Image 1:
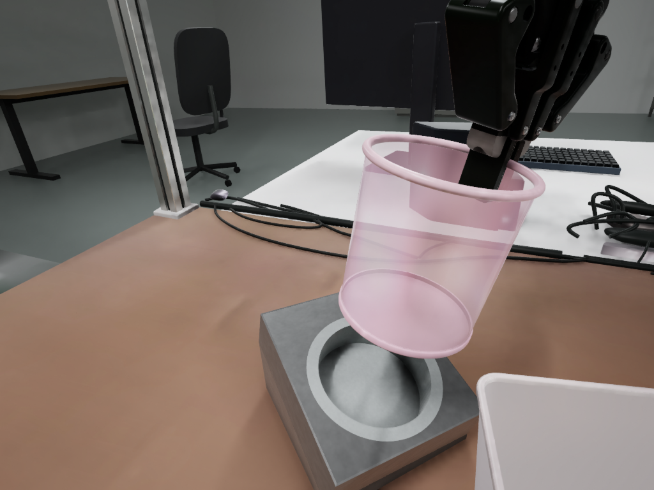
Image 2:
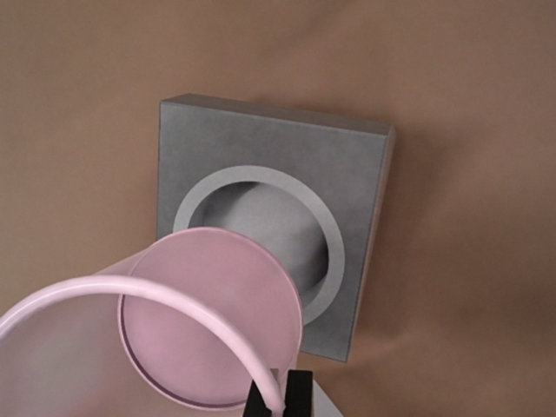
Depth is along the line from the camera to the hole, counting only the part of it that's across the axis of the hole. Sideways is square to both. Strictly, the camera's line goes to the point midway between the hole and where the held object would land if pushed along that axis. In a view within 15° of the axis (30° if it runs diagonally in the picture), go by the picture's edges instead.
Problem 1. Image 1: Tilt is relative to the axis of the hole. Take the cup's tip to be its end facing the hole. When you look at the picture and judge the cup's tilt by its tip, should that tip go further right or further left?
The tip should go further left.
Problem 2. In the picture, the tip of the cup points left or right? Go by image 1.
right
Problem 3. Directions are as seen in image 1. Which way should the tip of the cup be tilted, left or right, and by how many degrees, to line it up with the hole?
Left, 5 degrees
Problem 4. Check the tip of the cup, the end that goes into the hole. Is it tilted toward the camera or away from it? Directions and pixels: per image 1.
Toward the camera
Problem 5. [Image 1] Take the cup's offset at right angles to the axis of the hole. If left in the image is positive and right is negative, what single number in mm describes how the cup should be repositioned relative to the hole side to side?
+1.8 mm
